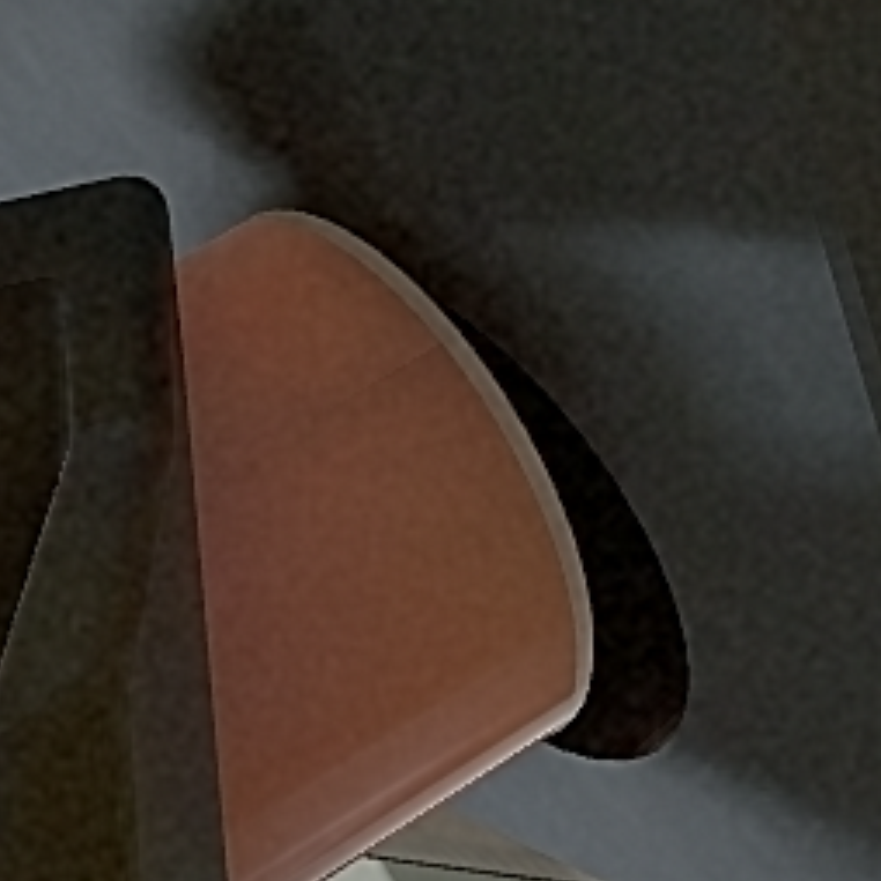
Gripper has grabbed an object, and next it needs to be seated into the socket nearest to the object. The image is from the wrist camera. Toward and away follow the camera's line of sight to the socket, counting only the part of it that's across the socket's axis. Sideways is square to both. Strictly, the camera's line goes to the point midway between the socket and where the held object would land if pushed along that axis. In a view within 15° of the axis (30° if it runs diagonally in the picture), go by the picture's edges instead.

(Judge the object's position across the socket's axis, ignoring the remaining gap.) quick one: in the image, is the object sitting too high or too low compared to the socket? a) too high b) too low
a

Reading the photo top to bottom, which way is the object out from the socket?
Toward the top

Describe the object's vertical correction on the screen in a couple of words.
Move it down

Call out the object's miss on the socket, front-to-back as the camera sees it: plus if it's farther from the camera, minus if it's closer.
-1.7 mm

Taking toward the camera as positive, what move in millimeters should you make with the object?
-1.7 mm

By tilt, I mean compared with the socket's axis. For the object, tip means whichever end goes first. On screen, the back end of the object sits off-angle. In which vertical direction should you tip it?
Down

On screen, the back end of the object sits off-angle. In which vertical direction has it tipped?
Up

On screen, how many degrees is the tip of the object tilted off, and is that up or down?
7°, down
